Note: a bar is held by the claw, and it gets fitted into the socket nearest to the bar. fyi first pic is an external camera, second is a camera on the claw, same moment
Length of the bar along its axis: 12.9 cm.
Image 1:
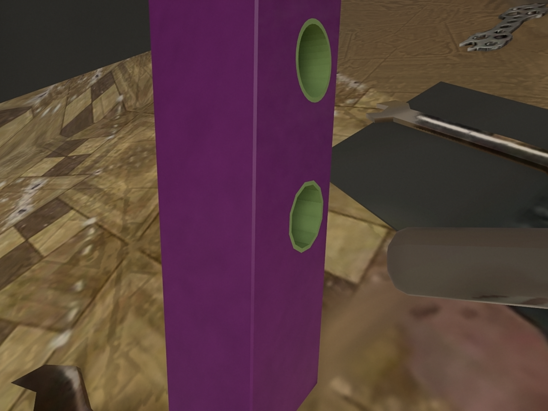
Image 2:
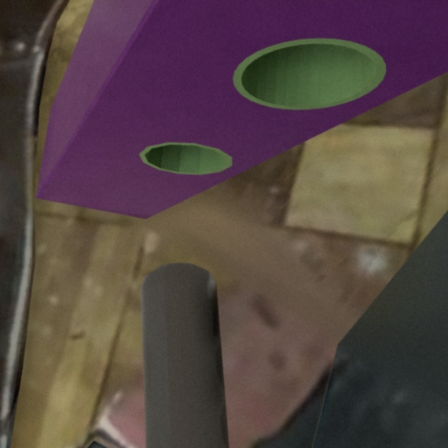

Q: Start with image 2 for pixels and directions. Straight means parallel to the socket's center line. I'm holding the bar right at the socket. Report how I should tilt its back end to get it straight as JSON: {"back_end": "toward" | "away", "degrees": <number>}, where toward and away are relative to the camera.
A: {"back_end": "away", "degrees": 5}

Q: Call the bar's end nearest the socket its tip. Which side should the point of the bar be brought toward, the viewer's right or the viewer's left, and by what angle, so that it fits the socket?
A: The viewer's right, 8°

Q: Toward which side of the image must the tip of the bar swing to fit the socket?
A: Right

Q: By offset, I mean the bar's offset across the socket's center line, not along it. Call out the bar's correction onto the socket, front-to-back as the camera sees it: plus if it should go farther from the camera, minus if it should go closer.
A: -11 mm

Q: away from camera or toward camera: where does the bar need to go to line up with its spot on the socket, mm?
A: toward camera, 11 mm

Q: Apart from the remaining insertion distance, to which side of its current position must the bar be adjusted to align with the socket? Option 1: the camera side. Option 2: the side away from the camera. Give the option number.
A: 1

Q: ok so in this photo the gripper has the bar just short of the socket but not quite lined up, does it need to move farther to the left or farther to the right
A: farther to the left

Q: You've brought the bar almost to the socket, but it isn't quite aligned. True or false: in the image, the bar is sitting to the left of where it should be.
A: False

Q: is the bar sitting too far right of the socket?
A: yes
